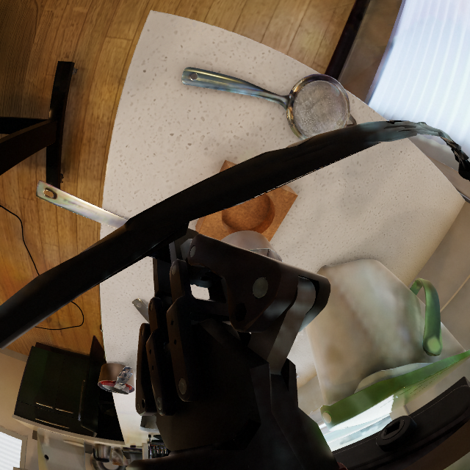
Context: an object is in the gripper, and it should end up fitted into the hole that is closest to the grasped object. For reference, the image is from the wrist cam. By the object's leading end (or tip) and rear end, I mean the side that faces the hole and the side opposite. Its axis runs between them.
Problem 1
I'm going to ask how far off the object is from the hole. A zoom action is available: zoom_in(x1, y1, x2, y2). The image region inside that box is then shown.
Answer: zoom_in(140, 170, 280, 310)
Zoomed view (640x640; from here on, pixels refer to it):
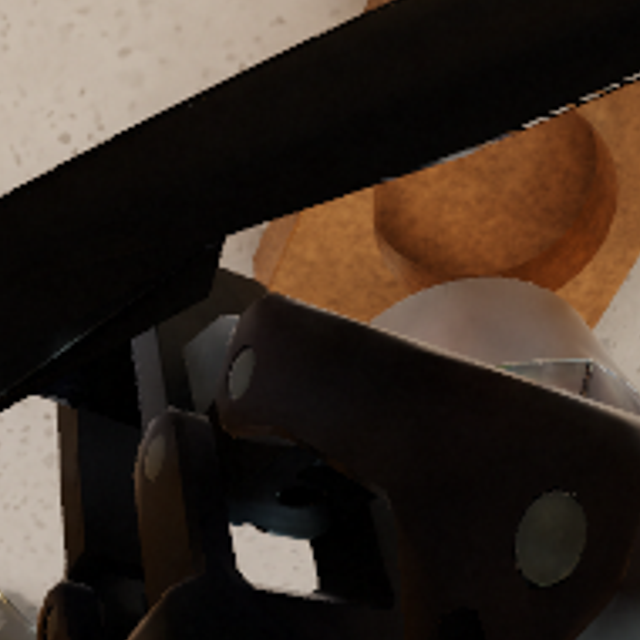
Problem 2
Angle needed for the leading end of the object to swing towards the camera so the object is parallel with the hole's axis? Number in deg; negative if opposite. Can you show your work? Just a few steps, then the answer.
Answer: If it were straight, the object would be seen about 41° from end-on
It's seen about 43° from end-on
Its rear end leans 43 - 41 = 2° away from the camera, so its leading end points towards the camera
So: -2
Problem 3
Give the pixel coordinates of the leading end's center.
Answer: [462, 387]
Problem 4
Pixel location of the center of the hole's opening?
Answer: [497, 209]
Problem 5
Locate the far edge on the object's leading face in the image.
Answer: [499, 472]
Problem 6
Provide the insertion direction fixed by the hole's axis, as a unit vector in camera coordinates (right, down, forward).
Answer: [-0.18, -0.56, 0.81]
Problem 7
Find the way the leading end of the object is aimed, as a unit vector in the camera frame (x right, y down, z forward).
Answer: [-0.23, -0.58, 0.78]
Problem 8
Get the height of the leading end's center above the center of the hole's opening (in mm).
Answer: 53.9 mm
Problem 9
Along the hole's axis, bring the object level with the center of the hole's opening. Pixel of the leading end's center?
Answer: [415, 238]
